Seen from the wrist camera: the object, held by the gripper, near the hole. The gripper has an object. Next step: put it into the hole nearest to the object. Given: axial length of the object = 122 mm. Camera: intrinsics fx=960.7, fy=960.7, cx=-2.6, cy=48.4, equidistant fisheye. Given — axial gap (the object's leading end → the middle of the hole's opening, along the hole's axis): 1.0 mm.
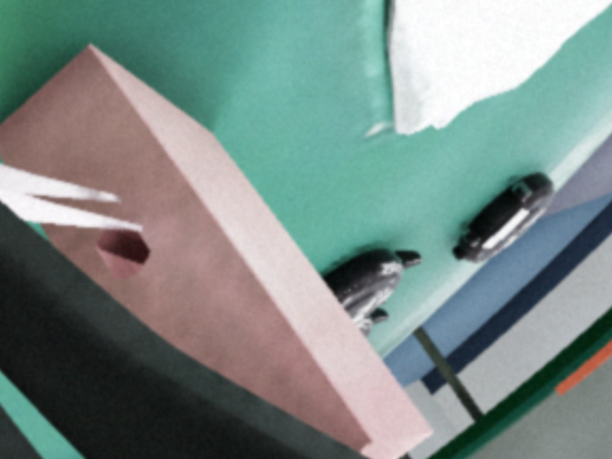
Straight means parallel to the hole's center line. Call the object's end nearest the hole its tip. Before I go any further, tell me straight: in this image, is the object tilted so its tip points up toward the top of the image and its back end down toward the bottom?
Yes

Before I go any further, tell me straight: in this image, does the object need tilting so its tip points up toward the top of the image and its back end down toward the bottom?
No

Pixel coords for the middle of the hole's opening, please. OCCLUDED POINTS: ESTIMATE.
[122, 249]

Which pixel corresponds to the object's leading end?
[129, 213]

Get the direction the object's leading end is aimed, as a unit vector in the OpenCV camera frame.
[0.59, 0.22, 0.78]

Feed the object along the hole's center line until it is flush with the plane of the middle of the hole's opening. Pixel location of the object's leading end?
[132, 215]
